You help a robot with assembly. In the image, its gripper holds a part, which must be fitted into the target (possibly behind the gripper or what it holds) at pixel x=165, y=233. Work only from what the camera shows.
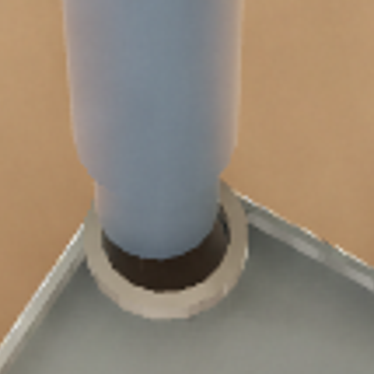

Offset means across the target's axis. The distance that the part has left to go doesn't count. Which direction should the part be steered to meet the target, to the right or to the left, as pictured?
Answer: It should be steered to the right.
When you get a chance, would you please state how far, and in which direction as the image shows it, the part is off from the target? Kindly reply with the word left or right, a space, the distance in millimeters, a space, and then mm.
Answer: left 1 mm
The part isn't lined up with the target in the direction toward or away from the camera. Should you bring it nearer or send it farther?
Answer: Nearer
